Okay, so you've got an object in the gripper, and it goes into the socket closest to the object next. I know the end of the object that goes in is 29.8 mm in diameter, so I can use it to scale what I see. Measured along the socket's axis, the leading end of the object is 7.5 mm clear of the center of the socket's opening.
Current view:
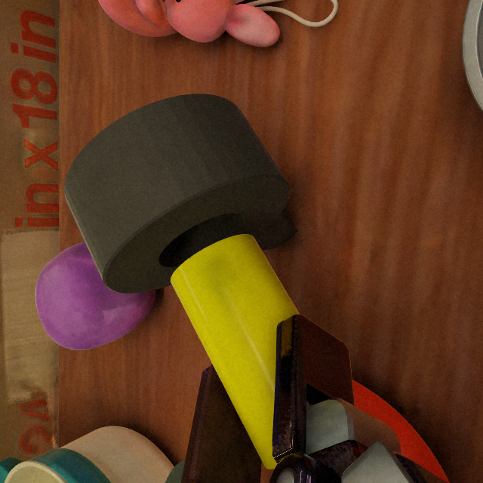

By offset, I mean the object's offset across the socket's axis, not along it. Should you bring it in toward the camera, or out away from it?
Out away from it

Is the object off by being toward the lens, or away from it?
Toward the lens, 1.7 mm.
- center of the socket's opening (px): (202, 241)
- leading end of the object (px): (212, 259)
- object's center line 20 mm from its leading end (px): (243, 315)
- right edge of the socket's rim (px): (244, 218)
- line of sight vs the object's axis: 73.8 deg
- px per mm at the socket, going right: 3.1
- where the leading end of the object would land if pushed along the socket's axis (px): (202, 239)
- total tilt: 0.3 deg
